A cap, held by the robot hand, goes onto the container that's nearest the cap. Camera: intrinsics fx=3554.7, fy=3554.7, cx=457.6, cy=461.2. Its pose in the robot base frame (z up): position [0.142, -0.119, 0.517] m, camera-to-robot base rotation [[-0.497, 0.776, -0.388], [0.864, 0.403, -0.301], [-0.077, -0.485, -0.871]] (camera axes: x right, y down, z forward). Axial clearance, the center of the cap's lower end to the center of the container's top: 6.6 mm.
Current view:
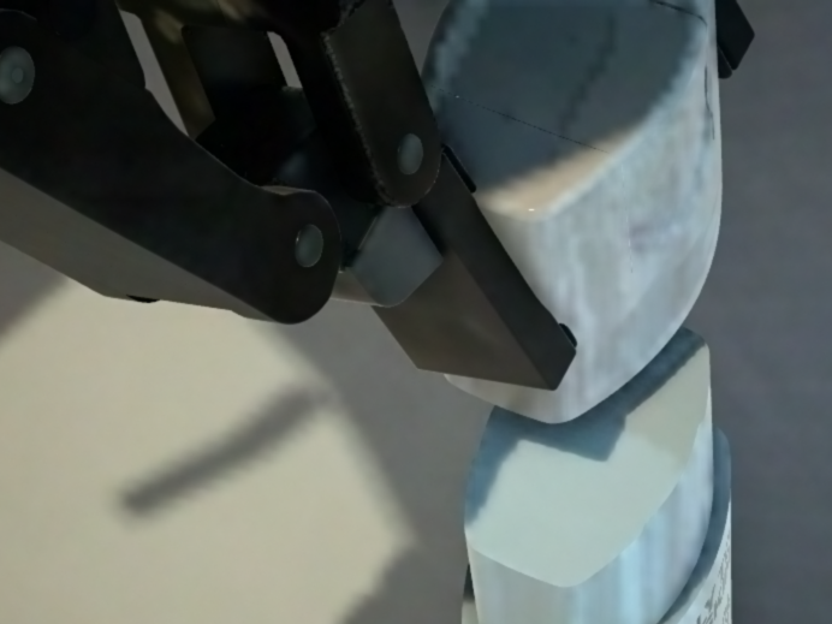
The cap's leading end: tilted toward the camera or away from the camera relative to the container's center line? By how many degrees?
Toward, 1°

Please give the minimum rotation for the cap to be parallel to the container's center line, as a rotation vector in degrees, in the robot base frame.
[-1, 0, 0]

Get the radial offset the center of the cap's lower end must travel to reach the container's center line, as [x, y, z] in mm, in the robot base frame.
[18.0, 10.4, 0.0]

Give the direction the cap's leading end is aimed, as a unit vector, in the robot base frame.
[0.01, 0.02, -1.00]

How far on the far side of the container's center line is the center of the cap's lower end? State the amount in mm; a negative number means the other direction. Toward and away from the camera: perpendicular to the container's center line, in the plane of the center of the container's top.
20.8

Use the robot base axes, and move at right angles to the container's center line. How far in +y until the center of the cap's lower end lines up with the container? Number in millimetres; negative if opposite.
10.4

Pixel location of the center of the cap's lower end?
(581, 267)

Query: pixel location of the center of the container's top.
(587, 438)

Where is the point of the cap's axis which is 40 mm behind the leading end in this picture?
(561, 77)

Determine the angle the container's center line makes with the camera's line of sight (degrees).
29°

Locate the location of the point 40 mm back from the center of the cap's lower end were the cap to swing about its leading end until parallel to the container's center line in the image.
(565, 80)

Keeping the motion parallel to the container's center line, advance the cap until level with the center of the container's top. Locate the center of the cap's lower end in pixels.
(584, 294)
